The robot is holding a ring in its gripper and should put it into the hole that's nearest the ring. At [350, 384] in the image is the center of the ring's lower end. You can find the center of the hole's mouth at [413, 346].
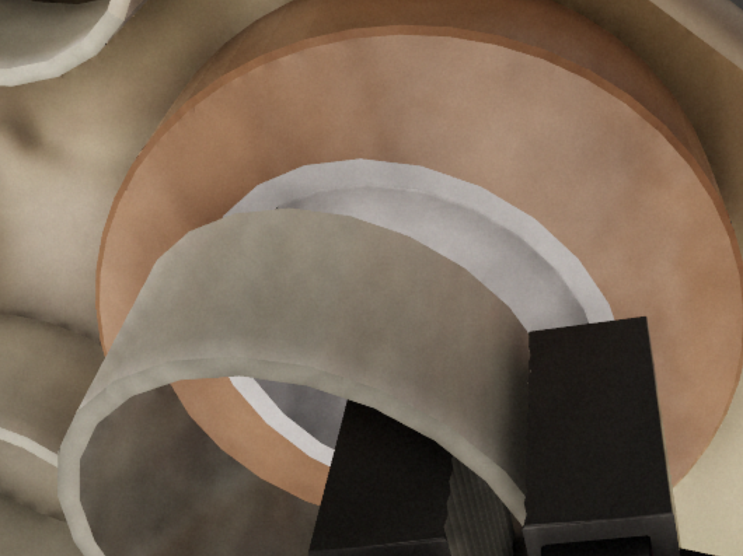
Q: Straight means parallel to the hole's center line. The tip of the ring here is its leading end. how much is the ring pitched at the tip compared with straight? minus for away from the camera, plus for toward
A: +2°

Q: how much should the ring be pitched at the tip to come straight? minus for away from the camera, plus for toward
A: -2°

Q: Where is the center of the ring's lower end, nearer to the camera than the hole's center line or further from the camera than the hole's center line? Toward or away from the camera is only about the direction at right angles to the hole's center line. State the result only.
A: Nearer

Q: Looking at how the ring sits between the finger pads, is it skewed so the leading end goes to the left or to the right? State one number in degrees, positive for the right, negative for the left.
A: -1

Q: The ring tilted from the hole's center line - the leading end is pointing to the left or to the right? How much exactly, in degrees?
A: 1 degree right
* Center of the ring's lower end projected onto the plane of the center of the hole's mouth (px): [368, 293]
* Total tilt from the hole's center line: 2 degrees
